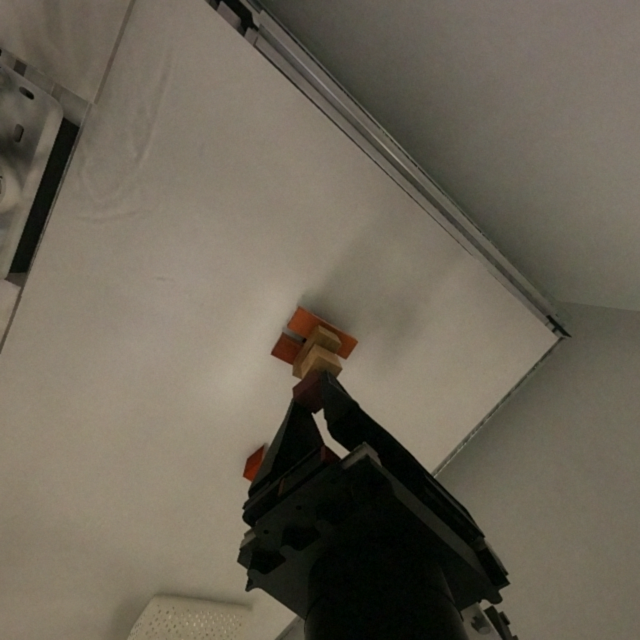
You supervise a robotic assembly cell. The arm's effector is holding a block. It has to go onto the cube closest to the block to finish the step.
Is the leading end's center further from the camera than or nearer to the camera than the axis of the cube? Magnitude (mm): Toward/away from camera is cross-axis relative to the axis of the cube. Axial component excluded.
7.1 mm further
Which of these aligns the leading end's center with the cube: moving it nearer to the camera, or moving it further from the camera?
Nearer
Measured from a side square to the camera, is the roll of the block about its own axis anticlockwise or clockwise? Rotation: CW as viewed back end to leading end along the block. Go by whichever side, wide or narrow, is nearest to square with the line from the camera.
Anticlockwise
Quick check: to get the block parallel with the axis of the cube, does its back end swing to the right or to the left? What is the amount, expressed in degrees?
2° left
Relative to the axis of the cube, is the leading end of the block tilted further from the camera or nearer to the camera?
Nearer
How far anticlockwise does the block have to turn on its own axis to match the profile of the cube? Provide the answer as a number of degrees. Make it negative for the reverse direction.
16
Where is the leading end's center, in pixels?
x=314, y=386
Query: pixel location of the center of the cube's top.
x=322, y=374
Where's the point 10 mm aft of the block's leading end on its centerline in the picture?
x=315, y=394
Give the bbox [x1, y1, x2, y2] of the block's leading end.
[291, 368, 335, 402]
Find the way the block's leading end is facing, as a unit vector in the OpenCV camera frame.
[-0.18, -0.39, 0.90]
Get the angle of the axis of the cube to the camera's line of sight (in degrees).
33
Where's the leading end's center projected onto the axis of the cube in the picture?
x=323, y=377
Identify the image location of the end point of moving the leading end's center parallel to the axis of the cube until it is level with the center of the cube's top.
x=313, y=383
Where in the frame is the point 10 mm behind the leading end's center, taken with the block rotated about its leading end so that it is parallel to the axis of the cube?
x=315, y=392
